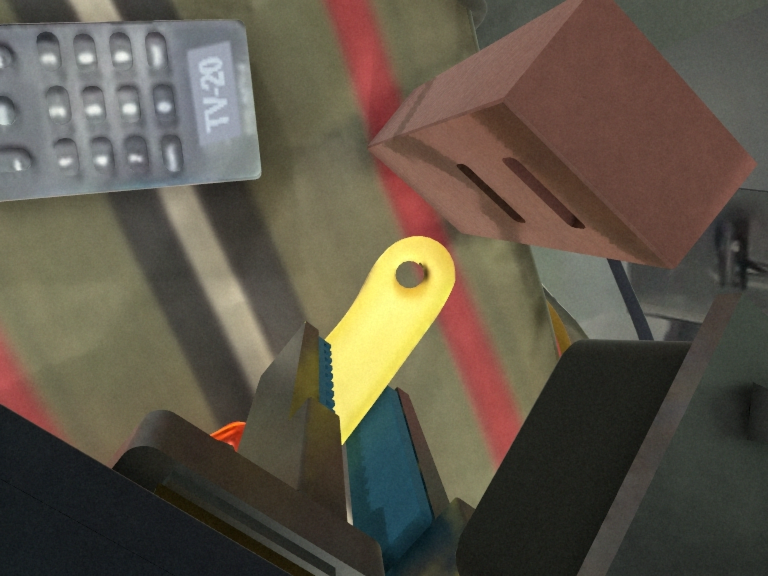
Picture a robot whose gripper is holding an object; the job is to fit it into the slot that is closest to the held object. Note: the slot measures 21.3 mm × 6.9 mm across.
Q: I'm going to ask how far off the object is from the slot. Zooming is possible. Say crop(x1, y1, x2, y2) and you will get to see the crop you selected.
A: crop(260, 60, 590, 390)
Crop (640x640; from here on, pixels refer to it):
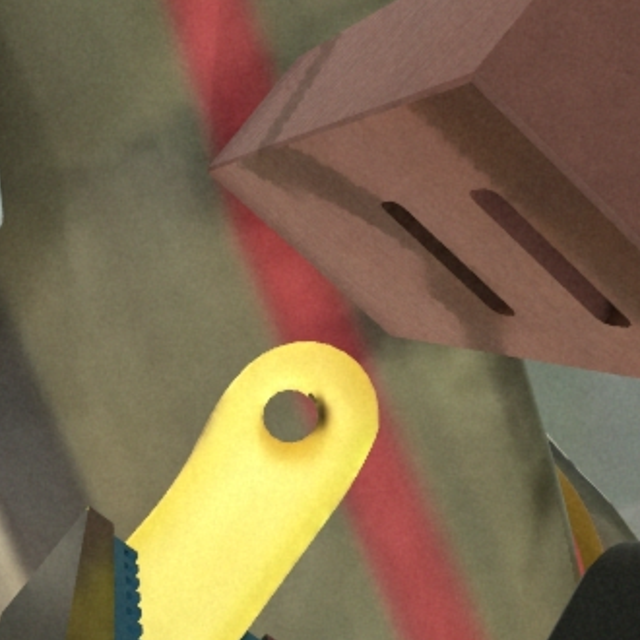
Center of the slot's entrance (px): (448, 259)
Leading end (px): (347, 355)
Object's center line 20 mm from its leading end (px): (251, 491)
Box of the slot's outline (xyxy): [382, 201, 513, 316]
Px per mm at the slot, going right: 8.2
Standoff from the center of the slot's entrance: 17.1 mm
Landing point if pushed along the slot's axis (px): (435, 245)
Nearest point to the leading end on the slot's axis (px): (360, 368)
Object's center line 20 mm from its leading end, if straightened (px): (242, 484)

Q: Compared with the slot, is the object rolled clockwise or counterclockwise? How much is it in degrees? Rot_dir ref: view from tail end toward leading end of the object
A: 19° counterclockwise

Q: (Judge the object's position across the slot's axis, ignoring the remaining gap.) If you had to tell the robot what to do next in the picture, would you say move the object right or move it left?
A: I'd say move it right.

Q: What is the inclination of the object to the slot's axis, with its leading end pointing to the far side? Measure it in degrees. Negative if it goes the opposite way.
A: 0

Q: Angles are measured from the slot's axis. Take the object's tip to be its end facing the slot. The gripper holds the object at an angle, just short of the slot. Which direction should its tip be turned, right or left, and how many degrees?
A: Right, 4 degrees

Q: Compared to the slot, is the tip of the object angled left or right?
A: Left.
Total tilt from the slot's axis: 4°
